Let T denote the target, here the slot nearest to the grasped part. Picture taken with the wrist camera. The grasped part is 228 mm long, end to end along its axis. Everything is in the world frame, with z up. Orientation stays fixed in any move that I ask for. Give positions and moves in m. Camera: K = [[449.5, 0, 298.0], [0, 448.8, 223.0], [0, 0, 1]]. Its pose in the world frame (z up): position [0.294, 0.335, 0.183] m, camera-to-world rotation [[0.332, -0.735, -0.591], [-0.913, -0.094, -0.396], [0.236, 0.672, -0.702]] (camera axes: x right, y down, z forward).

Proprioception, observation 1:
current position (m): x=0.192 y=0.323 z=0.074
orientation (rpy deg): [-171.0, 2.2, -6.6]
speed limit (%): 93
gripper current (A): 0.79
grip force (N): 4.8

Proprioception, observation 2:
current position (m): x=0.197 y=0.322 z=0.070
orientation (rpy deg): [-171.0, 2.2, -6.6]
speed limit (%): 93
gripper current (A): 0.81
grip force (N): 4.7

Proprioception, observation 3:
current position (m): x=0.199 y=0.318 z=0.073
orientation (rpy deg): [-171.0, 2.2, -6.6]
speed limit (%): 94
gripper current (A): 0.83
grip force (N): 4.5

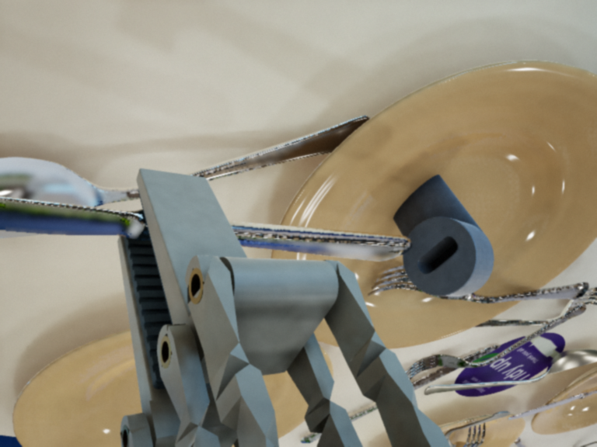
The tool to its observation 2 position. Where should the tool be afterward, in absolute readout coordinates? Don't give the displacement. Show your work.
Now at x=0.199 y=0.318 z=0.073
Move by x=-0.002 y=0.004 z=-0.003
x: 0.199 - 0.002 = 0.197
y: 0.318 + 0.004 = 0.322
z: 0.073 - 0.003 = 0.070
Answer: x=0.197 y=0.322 z=0.070
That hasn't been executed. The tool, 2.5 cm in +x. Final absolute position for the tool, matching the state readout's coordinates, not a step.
x=0.224 y=0.318 z=0.073
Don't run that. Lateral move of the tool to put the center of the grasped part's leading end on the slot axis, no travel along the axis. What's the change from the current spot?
x=0.001 y=-0.001 z=0.001
